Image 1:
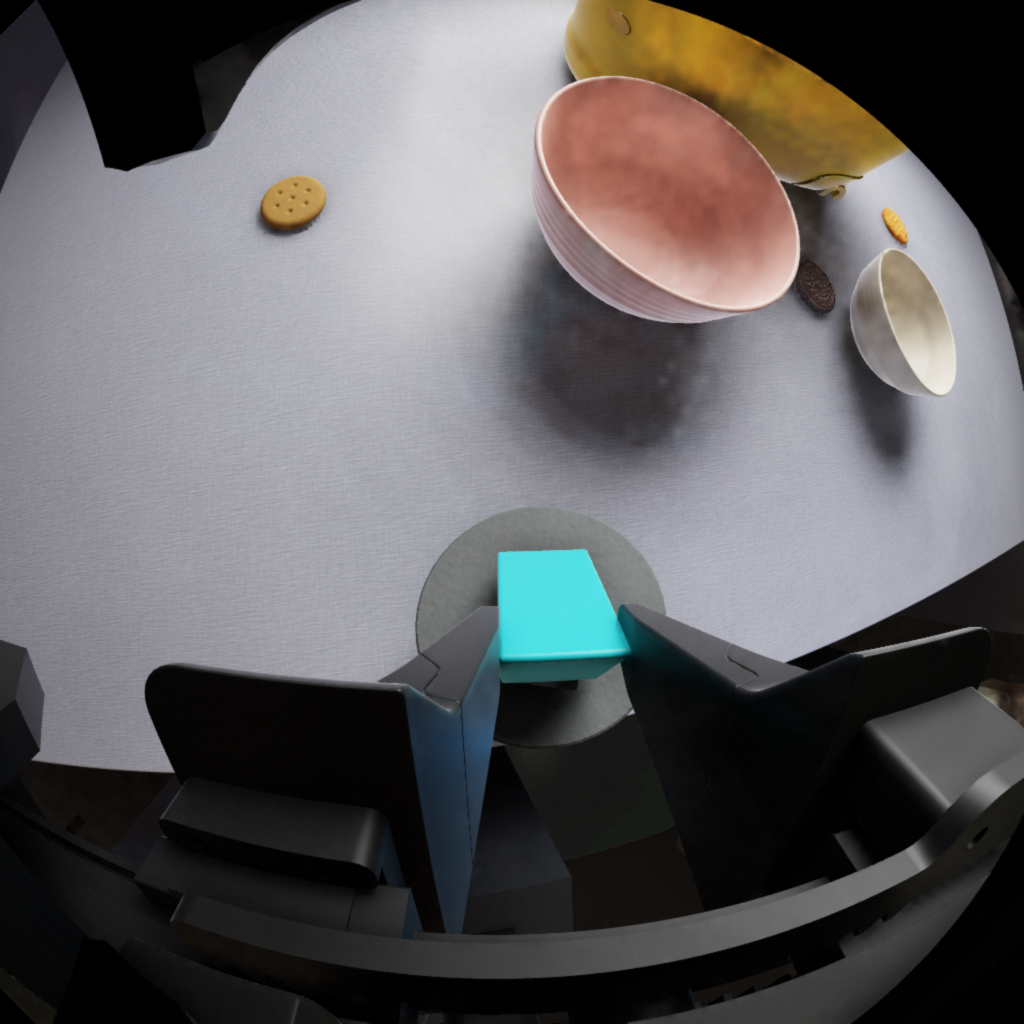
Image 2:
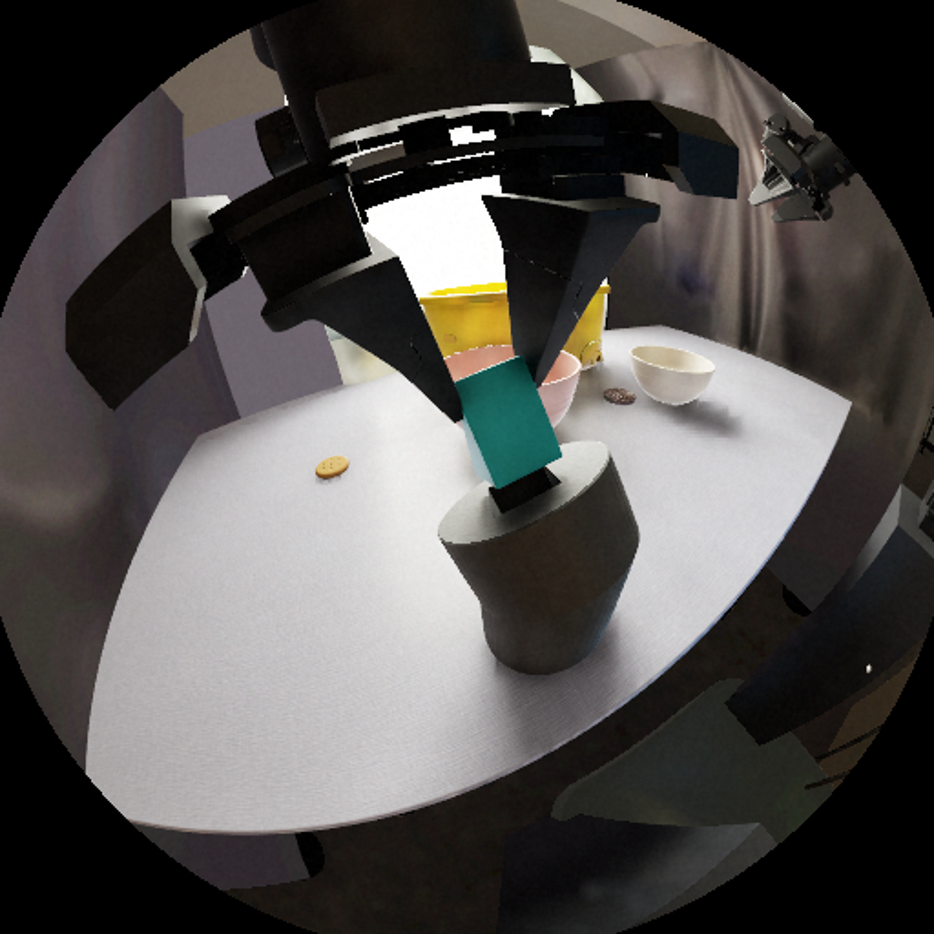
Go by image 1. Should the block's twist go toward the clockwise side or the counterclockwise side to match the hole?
clockwise
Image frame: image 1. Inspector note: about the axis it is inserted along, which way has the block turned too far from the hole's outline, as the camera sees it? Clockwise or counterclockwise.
counterclockwise
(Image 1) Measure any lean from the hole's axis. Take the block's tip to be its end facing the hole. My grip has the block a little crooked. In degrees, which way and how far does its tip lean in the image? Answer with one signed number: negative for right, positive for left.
5°
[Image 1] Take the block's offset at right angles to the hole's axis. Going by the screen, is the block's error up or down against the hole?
The error is down on the screen.
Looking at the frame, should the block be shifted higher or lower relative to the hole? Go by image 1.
Higher
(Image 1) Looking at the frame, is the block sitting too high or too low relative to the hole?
Too low
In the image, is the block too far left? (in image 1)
No
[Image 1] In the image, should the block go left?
Yes
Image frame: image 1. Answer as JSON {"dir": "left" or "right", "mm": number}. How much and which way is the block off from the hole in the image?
{"dir": "right", "mm": 1.9}
